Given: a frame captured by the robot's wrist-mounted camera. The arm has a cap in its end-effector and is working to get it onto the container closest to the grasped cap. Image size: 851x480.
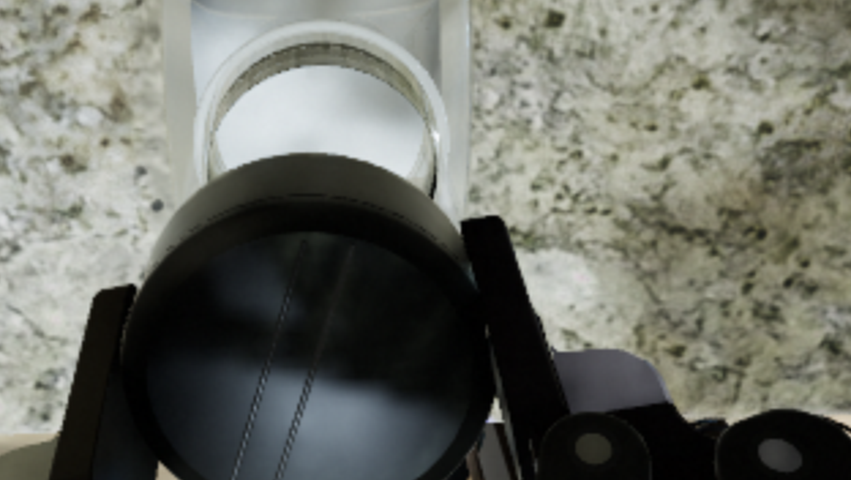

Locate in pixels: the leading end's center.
(310, 304)
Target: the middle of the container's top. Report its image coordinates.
(322, 175)
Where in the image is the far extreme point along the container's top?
(326, 284)
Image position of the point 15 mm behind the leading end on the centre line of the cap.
(309, 360)
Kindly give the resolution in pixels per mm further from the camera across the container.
4.6
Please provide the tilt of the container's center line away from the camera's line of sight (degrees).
24°
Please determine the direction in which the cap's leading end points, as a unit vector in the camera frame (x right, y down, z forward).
[0.02, -0.29, 0.96]
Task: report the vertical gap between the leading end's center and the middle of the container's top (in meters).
0.0341 m
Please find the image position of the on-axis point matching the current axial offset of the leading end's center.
(327, 260)
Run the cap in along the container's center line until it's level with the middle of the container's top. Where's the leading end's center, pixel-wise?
(308, 212)
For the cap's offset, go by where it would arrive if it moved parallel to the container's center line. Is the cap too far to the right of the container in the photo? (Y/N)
N
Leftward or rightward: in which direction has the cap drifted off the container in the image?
Leftward
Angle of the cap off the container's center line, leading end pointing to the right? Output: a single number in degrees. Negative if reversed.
1
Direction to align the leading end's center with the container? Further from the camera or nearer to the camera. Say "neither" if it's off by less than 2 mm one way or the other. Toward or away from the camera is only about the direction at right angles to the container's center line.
nearer
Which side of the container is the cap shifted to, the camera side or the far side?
The far side, 8.0 mm.
